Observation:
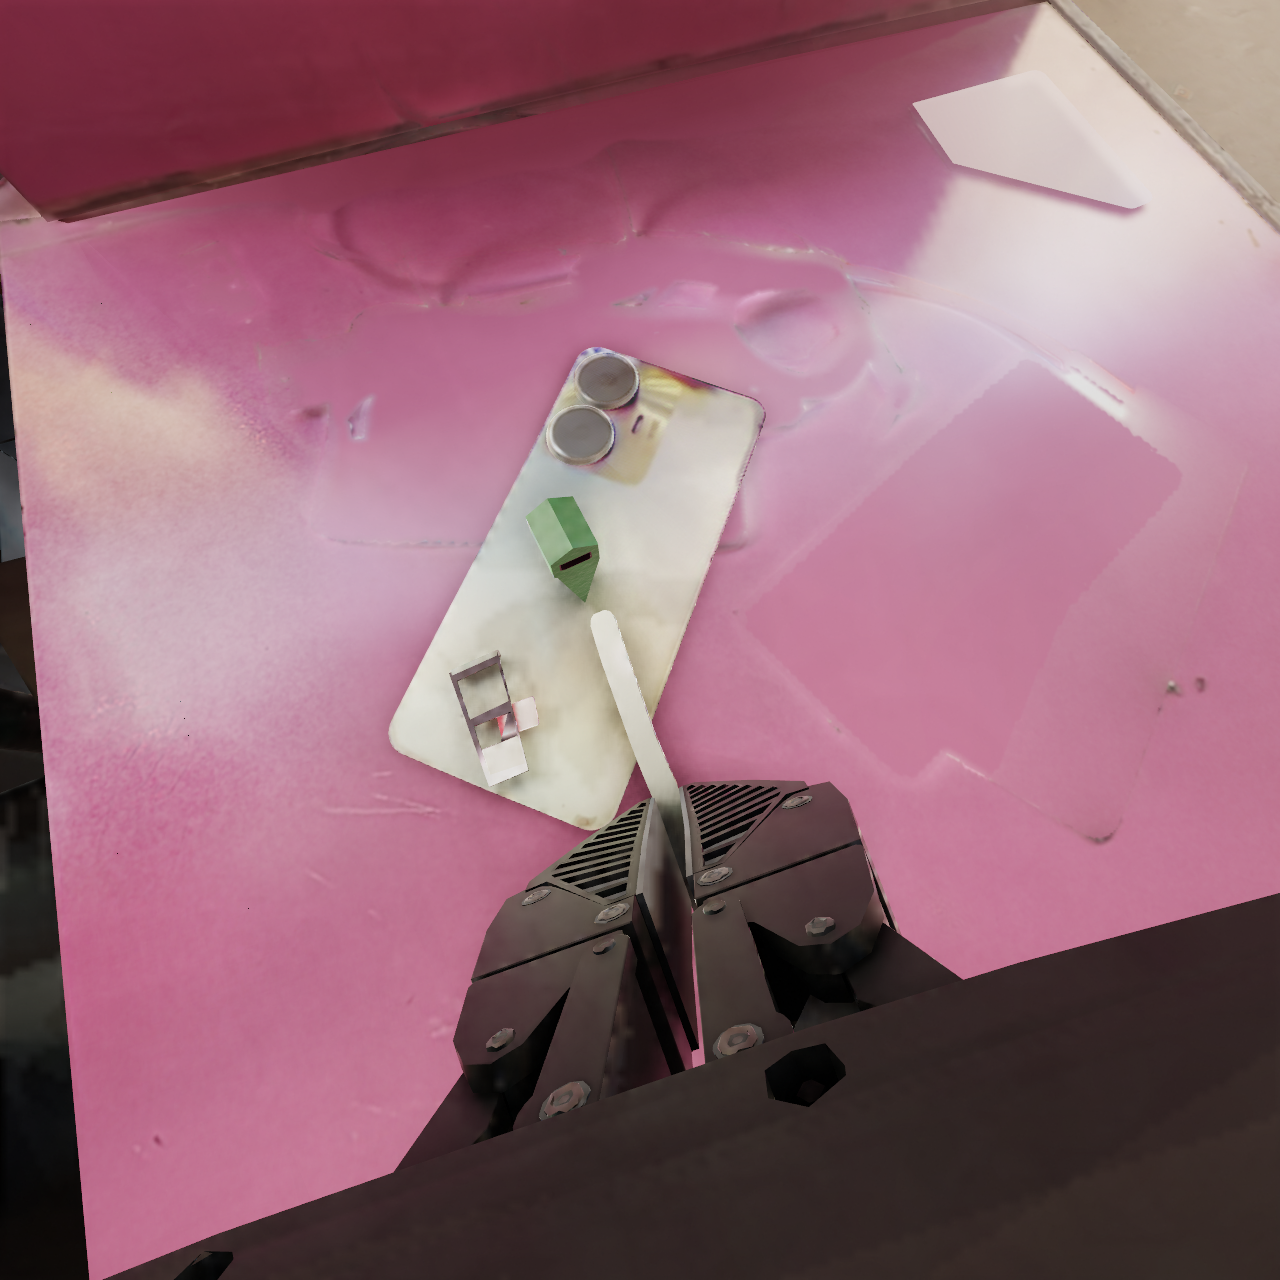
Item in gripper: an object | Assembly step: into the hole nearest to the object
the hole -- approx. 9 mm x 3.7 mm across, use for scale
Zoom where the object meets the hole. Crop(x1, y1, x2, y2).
crop(510, 530, 730, 750)
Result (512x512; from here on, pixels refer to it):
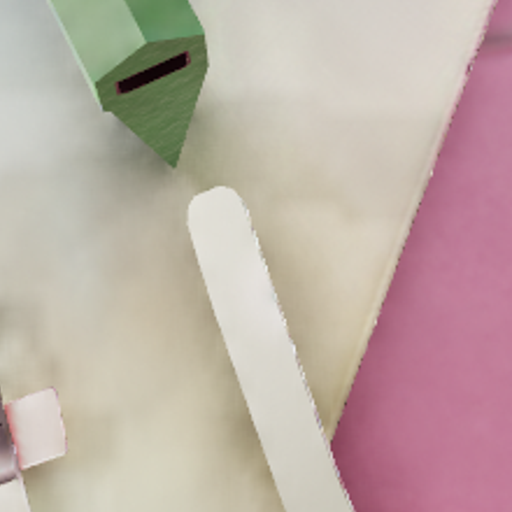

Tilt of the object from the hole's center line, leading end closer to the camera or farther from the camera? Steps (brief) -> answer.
If it were straight, the object would be seen about 70° from end-on
It's seen about 76° from end-on
Its tail end leans 76 - 70 = 6° farther from the camera, so its leading end points closer to the camera
=> Closer

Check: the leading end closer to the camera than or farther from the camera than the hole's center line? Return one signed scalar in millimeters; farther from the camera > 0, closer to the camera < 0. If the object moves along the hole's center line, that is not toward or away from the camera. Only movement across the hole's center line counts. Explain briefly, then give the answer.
Leading end at [209, 192], hole at [153, 73]
Gap along the axis ≈ 16.0 mm
Pushed straight in, it lands at [153, 83]
Its miss has a component of 8.3 px farther from the camera
Scale that way ≈ 3.53 px/mm
Offset = 8.3 / 3.53 = 2.4 mm
=> 2.4

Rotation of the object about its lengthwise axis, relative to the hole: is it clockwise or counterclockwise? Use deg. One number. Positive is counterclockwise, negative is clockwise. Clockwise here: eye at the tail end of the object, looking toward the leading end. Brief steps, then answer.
Across its leading end, its midline runs from [186, 201] to [232, 182]
Matched to the hole, that would run from [185, 200] to [233, 184]
So it's rolled about 15° counterclockwise
=> 15

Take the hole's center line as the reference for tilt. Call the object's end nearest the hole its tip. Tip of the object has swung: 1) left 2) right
2

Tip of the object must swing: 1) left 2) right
1
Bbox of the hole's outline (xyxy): [117, 51, 188, 95]
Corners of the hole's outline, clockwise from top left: [117, 82], [185, 51], [188, 65], [121, 95]
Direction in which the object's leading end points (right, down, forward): [-0.34, -0.92, 0.18]
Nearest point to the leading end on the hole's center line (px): [210, 184]
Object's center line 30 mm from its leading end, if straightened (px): [323, 413]
